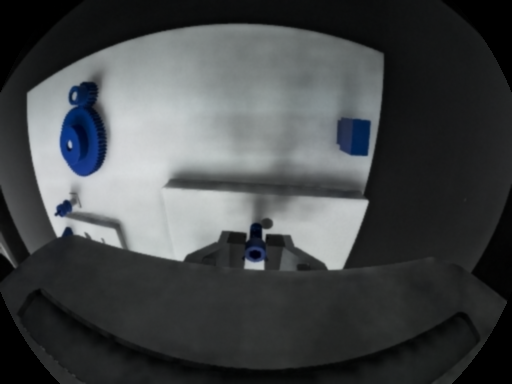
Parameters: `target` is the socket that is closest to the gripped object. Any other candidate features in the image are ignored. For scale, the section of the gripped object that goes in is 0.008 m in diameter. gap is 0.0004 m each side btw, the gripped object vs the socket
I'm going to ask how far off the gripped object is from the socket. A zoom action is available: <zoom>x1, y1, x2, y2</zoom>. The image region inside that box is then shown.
<zoom>220, 180, 320, 280</zoom>
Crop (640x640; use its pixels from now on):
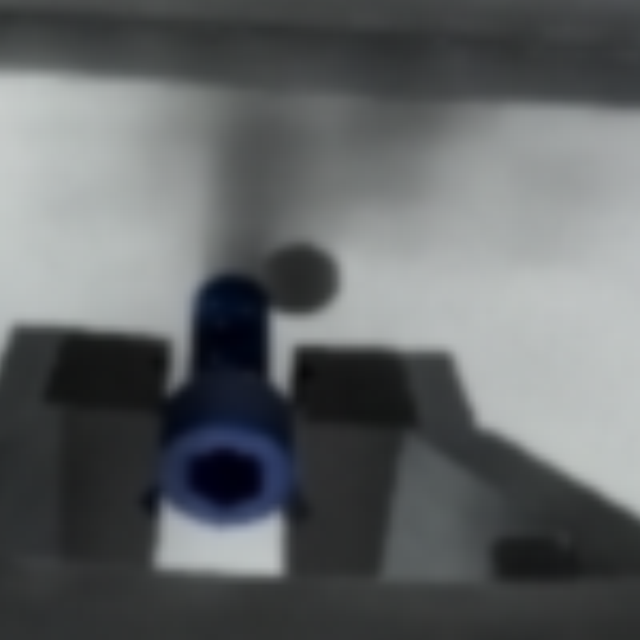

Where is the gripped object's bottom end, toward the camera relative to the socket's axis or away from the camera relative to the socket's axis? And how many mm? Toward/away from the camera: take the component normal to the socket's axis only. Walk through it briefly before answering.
Leading end at (231, 302), socket at (299, 281)
Gap along the axis ≈ 2.1 mm
Pushed straight in, it lands at (231, 291)
Its miss has a component of 7.5 px away from the camera
Scale that way ≈ 7.63 px/mm
Offset = 7.5 / 7.63 = 1.0 mm
Final answer: Away, 1.0 mm

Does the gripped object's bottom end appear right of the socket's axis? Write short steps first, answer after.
Leading end at (231, 302), socket at (299, 281)
Gap along the axis ≈ 2.1 mm
Pushed straight in, it lands at (231, 291)
Its miss has a component of 67.8 px left
Scale that way ≈ 9.22 px/mm
Offset = 67.8 / 9.22 = 7.4 mm
Final answer: No
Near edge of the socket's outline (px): (298, 245)
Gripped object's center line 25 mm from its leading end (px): (226, 454)
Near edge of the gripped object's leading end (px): (229, 269)
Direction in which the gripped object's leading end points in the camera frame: [0.02, -0.39, 0.92]
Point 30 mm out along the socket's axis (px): (313, 467)
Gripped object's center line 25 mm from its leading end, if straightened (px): (230, 457)
